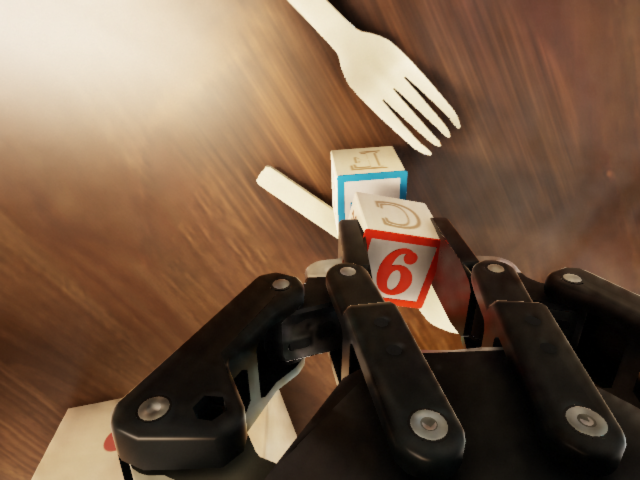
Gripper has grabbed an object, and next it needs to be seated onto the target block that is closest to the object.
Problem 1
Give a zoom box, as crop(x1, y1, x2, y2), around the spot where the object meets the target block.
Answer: crop(310, 130, 490, 310)
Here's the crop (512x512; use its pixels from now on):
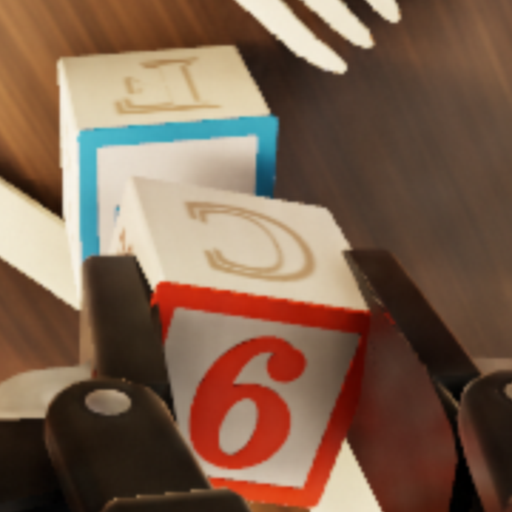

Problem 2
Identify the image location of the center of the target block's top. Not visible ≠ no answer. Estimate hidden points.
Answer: (175, 213)

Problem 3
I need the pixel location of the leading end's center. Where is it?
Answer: (201, 282)

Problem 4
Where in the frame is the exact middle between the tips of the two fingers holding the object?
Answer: (231, 319)

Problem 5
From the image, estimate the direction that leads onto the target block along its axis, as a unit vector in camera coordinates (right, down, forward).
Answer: [-0.04, -0.50, 0.87]

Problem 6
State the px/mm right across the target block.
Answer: 6.9

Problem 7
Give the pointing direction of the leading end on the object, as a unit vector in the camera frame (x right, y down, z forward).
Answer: [-0.03, -0.50, 0.86]

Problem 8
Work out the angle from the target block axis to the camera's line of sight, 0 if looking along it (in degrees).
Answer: 27.1°

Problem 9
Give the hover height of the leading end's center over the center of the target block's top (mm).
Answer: 10.5 mm

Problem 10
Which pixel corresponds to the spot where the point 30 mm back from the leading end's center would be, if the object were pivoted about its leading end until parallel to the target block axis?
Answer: (240, 400)

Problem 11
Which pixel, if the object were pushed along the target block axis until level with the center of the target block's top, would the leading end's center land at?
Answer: (190, 248)

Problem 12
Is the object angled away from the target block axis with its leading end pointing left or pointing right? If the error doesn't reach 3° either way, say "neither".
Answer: neither

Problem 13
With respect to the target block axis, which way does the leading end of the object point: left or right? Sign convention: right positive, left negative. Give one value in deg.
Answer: 0.8

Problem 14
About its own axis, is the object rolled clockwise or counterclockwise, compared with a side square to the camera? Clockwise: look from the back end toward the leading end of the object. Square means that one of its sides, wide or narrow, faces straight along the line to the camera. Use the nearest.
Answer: Clockwise

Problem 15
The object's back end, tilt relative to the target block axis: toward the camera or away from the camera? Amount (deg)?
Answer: Away, 0.1°

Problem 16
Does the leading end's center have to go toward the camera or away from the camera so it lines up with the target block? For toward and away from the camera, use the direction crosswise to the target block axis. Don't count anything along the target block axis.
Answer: Toward

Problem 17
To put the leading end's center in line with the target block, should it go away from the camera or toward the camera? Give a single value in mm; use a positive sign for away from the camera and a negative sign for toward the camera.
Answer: -6.4

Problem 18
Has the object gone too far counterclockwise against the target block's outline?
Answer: No

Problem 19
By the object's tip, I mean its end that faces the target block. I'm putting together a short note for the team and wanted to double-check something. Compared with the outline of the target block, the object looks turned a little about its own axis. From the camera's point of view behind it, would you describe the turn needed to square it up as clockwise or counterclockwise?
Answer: Counterclockwise

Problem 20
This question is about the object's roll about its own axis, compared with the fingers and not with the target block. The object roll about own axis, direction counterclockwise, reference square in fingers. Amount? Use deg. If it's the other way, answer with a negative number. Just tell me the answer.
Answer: -10.8

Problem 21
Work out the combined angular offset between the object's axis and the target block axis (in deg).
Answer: 0.8°
